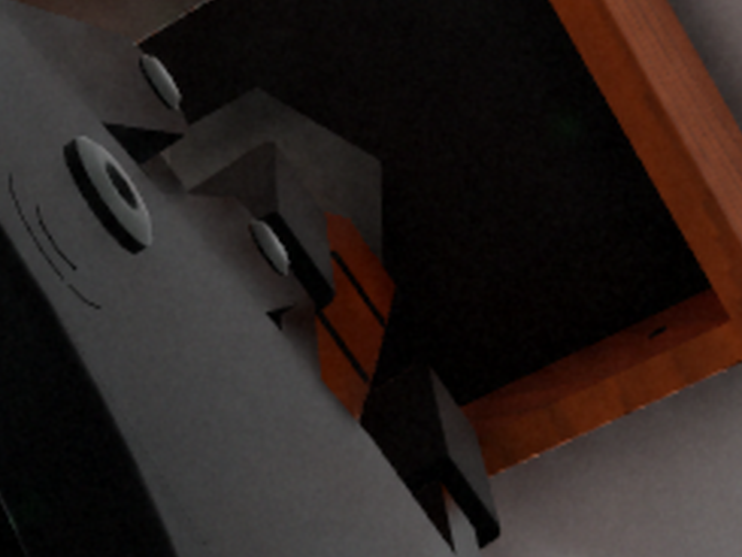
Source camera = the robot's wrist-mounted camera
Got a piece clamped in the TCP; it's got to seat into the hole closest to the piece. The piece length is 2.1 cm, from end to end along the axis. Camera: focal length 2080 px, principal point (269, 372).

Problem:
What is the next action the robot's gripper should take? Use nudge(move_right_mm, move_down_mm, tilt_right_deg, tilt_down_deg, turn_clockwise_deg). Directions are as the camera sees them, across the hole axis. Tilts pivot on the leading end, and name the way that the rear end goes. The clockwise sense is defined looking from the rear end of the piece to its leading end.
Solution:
nudge(-2.5, -4.5, -5, -7, 0)
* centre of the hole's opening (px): (262, 224)
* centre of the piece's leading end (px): (288, 292)
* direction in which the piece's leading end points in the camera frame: [0.18, -0.49, 0.85]
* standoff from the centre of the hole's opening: 0.20 cm
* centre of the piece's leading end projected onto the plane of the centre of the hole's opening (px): (295, 283)
